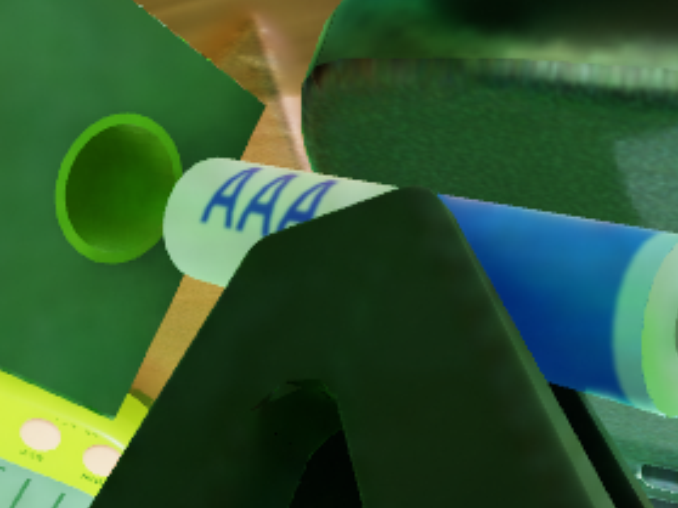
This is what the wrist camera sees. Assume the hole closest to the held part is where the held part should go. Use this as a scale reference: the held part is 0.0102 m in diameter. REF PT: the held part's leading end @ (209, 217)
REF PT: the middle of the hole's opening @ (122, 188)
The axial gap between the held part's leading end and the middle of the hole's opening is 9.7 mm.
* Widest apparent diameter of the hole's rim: 131 px
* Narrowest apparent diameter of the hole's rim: 106 px
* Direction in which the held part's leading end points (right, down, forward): [-0.73, -0.01, 0.69]
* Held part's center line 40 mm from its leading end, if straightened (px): (623, 312)
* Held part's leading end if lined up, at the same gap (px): (187, 202)
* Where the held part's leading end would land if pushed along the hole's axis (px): (143, 202)
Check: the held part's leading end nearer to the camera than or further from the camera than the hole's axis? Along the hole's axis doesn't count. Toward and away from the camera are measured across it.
Further
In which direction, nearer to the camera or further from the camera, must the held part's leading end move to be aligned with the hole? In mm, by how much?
Nearer, 2.6 mm
